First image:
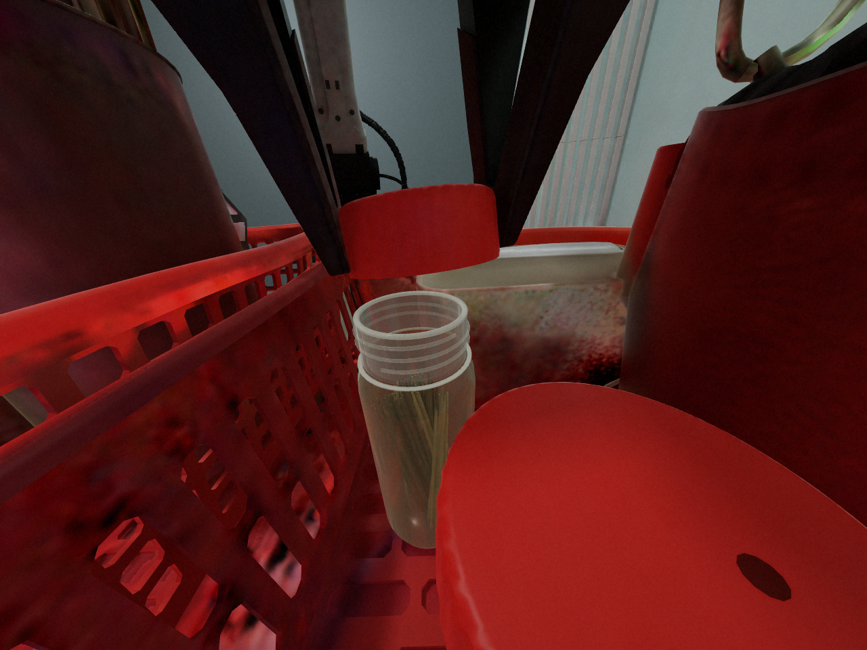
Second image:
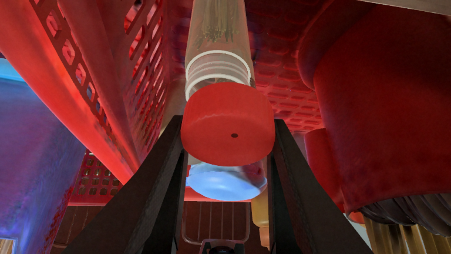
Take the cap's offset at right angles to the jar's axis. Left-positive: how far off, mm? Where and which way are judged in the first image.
-5.0 mm
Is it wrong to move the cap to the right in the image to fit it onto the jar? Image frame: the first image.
Yes
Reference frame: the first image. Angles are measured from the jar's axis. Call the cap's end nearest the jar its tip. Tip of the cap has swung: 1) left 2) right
2
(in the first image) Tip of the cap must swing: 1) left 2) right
1
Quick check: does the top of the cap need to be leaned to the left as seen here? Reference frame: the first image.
No.
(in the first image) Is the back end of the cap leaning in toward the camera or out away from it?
away
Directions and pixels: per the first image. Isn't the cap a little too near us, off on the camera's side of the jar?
No
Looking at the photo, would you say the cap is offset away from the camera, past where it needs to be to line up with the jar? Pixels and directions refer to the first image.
Yes
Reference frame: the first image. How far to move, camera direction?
2.7 mm toward the camera.
